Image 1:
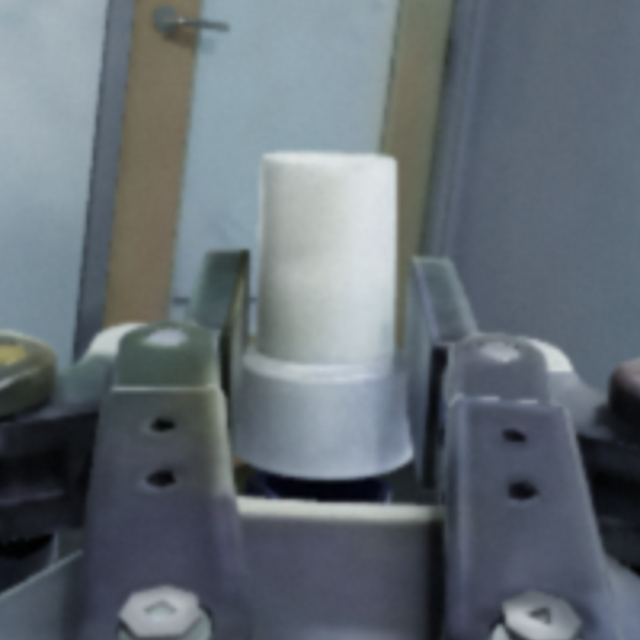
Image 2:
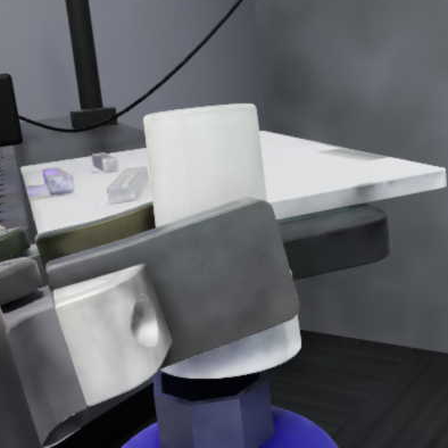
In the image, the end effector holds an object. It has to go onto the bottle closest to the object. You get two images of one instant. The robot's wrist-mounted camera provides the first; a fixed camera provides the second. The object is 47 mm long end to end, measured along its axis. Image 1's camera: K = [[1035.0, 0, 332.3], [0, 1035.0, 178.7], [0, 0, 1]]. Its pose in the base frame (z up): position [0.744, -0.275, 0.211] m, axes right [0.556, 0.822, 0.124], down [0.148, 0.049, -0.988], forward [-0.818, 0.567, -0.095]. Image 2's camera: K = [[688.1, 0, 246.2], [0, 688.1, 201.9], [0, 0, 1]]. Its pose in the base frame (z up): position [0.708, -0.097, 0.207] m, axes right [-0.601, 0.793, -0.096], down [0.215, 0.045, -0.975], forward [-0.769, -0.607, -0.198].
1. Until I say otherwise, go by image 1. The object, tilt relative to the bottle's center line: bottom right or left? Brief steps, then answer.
Bottom at (323, 448)
30 mm back along its center line: (327, 263)
If it were straight, that would be at (347, 265)
The difference has a component of 19.9 px left
At about 6.32 px/mm, that's 19.9 / 6.32 = 3.1 mm
Its top leans asin(3.1 / 30) = 6° that way, so its bottom points right
Final answer: Right

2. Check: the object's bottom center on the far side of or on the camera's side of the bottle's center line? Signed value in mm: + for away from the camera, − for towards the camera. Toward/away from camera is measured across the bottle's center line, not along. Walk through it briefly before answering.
Image 1: bottom at (323, 448), bottle at (320, 481)
Image 2: bottom at (228, 352), bottle at (209, 376)
Let g be the gap along the axis, d the offset away from image 1's camera, and s the offset to the right in image 1
s ≈ -0.2 mm
In image 1 it looks 5.2 mm out along the axis: 0.93 g + 0.37 d = 5.2
In image 2 it looks 4.1 mm across the axis (right is positive): 0.98 d + 0.19 s = 4.1
Solving: g = 3.9 mm, d = 4.2 mm
Final answer: 4.2

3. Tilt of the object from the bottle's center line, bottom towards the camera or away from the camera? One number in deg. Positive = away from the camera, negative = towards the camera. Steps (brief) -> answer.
If it were straight, the object would be seen about 70° from end-on
It's seen about 71° from end-on
Its top leans 71 - 70 = 1° away from the camera, so its bottom points towards the camera
Final answer: -1
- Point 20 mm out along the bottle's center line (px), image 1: (336, 358)
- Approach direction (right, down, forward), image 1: [-0.12, 0.99, 0.09]
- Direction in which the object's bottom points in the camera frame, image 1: [-0.02, 1.00, 0.07]
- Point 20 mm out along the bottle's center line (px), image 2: (198, 277)
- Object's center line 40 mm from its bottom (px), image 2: (204, 147)
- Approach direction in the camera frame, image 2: [0.10, 0.98, 0.20]
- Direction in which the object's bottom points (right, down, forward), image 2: [0.11, 0.99, 0.09]
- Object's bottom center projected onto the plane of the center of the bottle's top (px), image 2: (230, 371)
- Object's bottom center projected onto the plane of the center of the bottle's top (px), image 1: (320, 471)
